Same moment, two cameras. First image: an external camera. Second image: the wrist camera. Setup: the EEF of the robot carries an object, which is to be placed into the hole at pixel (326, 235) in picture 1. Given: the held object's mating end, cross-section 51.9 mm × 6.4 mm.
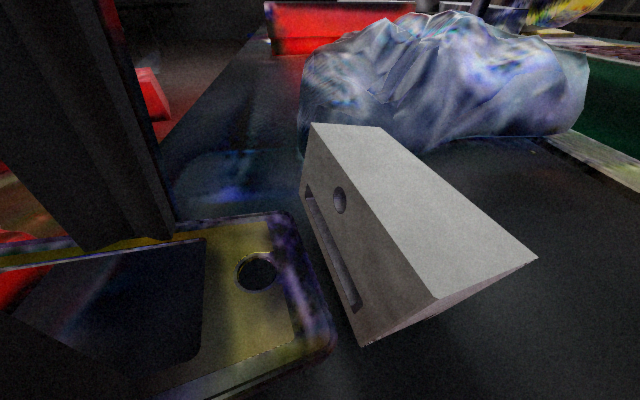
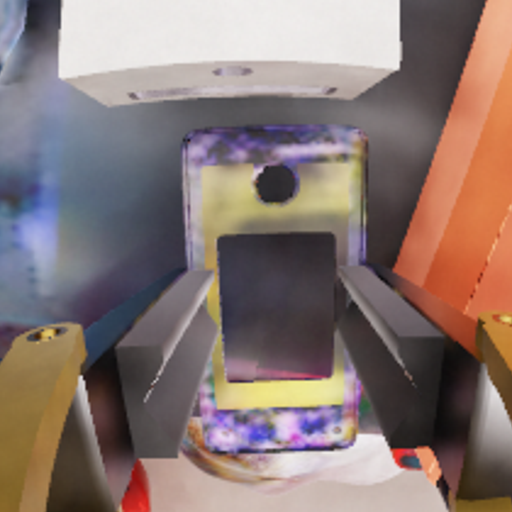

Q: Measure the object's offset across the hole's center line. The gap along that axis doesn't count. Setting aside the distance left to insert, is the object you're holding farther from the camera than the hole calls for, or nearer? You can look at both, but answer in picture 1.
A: Nearer

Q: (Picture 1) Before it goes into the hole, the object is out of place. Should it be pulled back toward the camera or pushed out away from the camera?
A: Pushed out

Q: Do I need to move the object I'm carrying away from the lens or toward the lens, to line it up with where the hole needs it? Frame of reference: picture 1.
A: I need to move it away from the lens.

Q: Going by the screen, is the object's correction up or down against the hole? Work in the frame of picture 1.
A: The correction is up on the screen.

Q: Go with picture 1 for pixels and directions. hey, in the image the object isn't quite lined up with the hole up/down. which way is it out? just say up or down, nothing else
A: down
